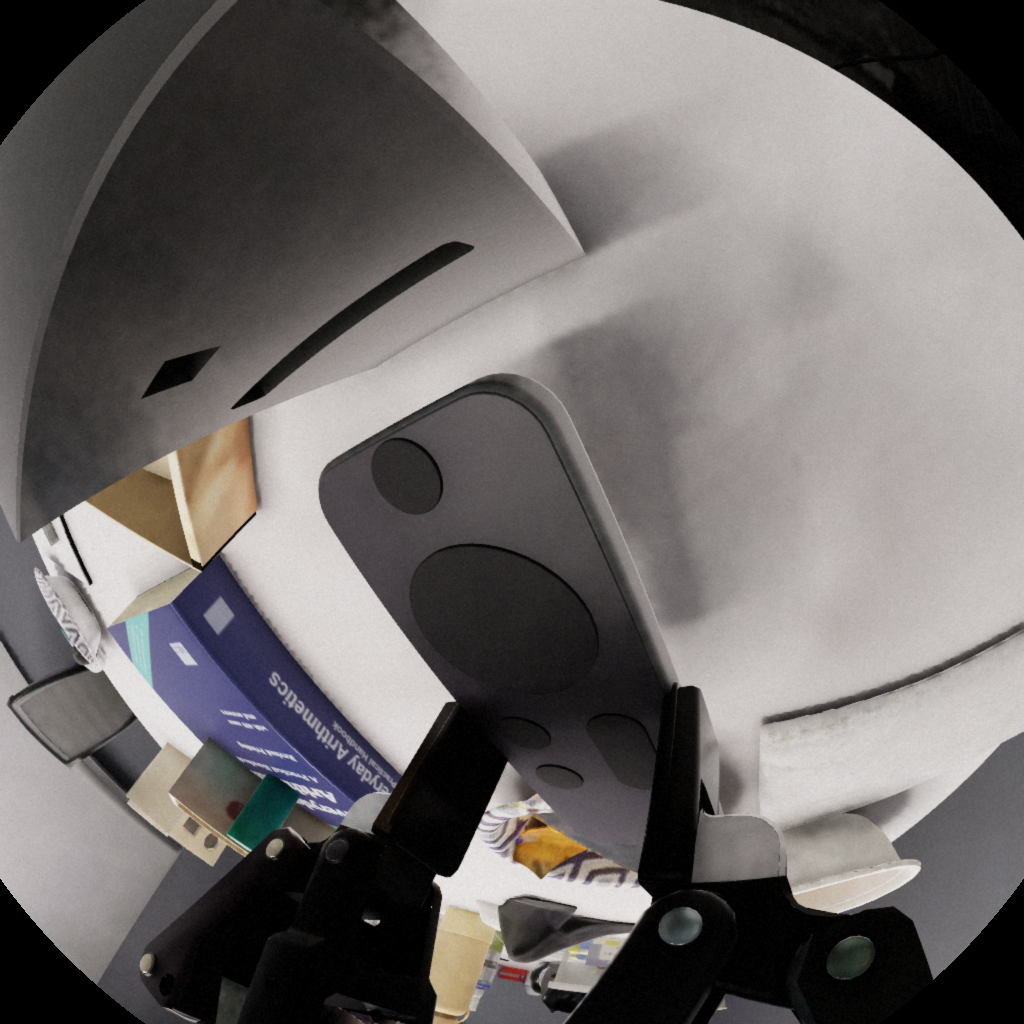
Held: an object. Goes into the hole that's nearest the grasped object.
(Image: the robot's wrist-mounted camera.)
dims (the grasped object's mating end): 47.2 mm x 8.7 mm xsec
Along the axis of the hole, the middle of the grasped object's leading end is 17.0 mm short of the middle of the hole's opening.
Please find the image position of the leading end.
(395, 422)
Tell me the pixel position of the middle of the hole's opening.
(329, 333)
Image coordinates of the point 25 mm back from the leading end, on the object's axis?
(473, 557)
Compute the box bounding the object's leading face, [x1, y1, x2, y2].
[310, 361, 509, 473]
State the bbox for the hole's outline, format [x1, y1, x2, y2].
[235, 242, 473, 408]
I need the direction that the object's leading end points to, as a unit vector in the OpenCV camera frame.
[-0.45, -0.84, -0.31]
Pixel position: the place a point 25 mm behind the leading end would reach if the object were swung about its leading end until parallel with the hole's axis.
(471, 558)
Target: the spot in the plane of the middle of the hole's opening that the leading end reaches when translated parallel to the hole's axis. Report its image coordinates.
(344, 324)
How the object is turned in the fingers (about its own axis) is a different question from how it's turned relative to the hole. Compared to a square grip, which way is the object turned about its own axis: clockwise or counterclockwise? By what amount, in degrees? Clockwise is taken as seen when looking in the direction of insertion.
2° counterclockwise
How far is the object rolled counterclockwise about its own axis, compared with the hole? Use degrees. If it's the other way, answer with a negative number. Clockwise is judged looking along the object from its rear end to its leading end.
6
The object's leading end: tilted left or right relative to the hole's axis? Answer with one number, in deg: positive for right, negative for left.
-1
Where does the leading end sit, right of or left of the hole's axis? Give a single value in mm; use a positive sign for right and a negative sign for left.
2.6
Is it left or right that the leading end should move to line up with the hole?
left
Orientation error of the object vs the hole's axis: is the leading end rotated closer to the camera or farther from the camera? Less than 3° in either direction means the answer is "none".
none
